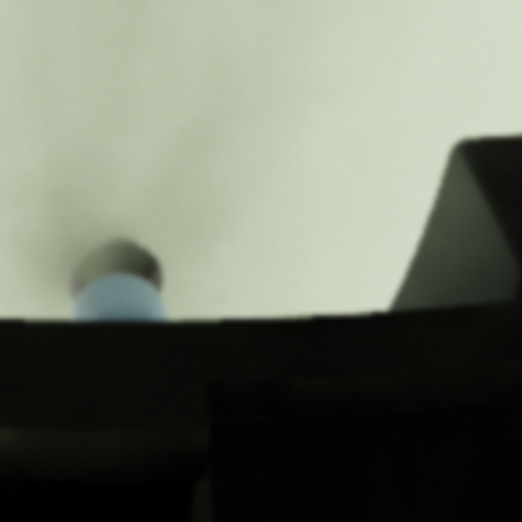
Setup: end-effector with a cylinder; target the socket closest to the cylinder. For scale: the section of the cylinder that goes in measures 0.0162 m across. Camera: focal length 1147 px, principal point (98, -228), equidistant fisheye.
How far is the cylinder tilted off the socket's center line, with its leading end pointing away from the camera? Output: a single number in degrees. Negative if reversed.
7.8
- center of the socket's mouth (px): (115, 281)
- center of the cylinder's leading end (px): (118, 317)
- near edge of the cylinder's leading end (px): (116, 271)
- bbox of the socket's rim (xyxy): [68, 238, 162, 323]
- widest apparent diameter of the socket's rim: 94 px
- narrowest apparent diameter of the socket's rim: 83 px
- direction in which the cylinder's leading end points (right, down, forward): [0.00, 0.19, 0.98]
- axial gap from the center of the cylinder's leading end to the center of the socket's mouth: 1.66 cm
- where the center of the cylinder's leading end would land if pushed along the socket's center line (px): (117, 280)
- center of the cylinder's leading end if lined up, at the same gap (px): (117, 318)
